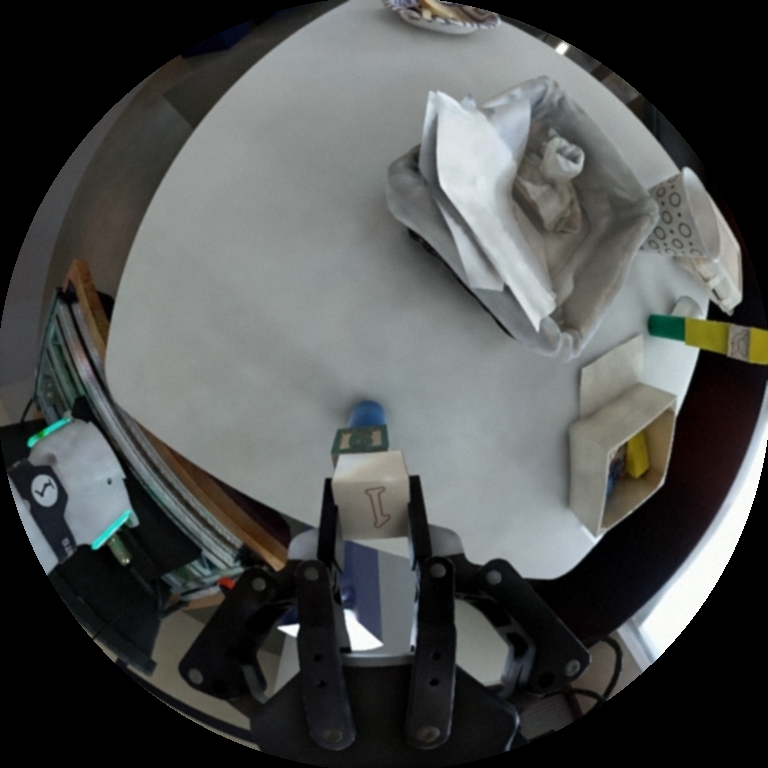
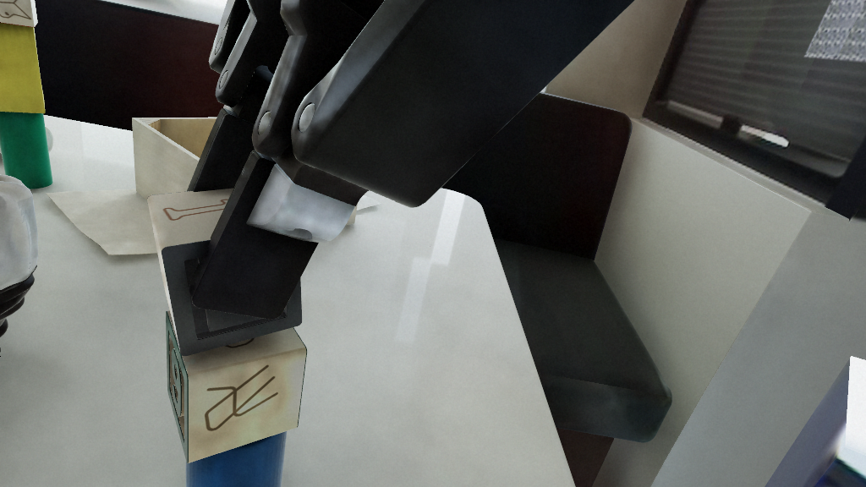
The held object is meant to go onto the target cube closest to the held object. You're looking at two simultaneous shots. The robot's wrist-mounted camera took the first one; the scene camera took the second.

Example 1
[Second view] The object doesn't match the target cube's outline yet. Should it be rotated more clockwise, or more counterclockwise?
It should be rotated more counterclockwise.
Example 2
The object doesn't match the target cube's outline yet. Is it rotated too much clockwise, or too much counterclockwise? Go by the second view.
It's rotated too much clockwise.
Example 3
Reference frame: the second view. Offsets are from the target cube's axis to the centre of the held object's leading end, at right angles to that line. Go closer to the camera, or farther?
Closer.
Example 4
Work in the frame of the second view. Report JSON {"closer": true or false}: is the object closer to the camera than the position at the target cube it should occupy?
{"closer": false}
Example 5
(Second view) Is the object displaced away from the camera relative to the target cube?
Yes
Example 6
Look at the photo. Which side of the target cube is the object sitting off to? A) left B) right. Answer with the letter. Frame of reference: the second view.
A
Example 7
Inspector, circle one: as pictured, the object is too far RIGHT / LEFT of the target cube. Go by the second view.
Left
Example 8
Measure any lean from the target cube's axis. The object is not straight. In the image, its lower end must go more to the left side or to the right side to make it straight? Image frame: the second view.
left
